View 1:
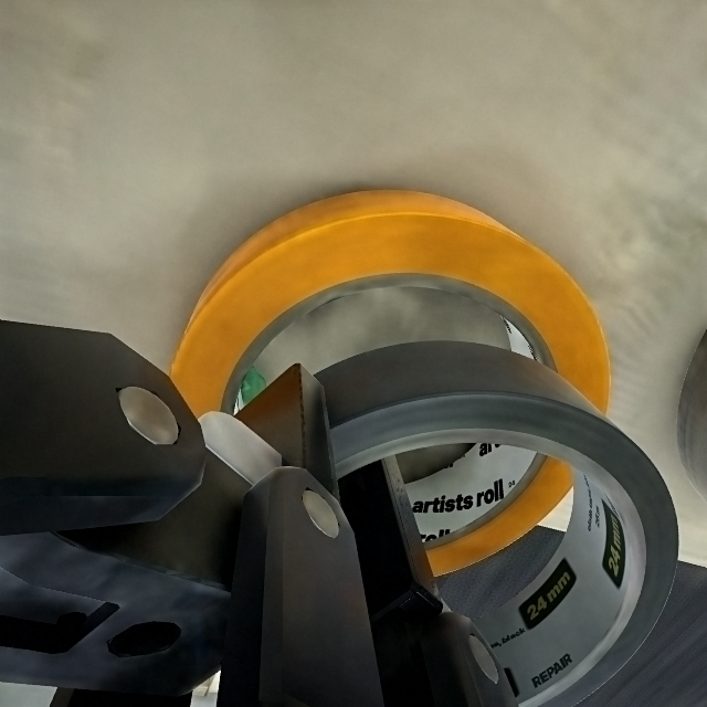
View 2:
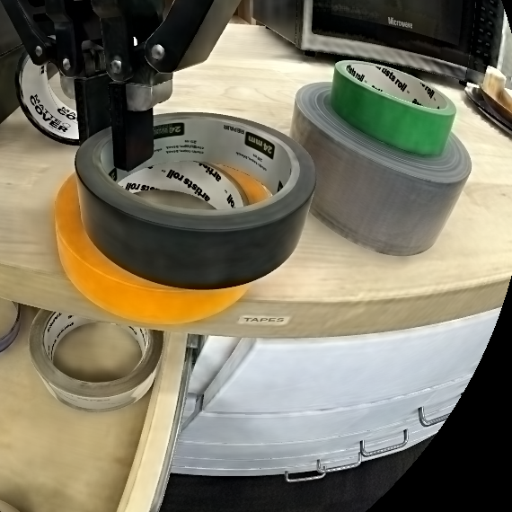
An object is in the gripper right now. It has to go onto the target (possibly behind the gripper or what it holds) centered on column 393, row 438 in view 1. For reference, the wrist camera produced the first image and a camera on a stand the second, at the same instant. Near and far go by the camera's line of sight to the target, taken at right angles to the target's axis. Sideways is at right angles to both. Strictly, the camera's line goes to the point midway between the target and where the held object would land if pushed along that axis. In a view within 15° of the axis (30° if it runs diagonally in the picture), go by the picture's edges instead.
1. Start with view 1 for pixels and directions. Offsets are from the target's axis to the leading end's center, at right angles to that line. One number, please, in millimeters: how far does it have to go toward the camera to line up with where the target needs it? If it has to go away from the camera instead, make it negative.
+19 mm

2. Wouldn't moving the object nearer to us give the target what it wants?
Yes

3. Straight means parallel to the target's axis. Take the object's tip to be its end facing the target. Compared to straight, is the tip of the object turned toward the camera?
No

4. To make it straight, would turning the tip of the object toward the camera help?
Yes
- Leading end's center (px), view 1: (420, 521)
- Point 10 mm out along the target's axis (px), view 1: (401, 466)
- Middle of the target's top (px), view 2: (165, 197)
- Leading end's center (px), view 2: (193, 204)
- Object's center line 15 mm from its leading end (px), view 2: (195, 172)
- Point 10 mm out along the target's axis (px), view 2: (167, 180)
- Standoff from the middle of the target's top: 9 mm
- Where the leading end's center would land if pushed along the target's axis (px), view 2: (190, 220)
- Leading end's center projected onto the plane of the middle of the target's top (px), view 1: (412, 493)

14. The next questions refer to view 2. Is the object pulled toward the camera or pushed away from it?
pulled

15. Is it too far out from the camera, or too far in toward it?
Too far in toward the camera, 14 mm.
